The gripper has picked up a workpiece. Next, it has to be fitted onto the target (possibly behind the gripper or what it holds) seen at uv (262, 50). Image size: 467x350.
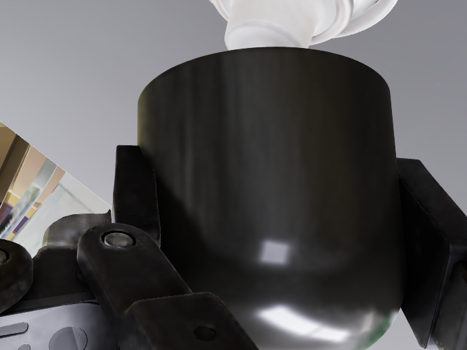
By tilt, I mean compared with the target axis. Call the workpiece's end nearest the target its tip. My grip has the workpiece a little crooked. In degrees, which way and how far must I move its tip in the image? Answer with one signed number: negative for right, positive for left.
-17°
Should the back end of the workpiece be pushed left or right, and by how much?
Left, 17°
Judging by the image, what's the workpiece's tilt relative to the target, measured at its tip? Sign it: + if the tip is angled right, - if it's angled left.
-17°
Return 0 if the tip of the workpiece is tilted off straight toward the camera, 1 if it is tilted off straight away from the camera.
0
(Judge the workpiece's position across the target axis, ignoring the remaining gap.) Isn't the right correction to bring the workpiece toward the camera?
Yes
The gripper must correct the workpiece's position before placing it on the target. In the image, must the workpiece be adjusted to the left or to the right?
To the left
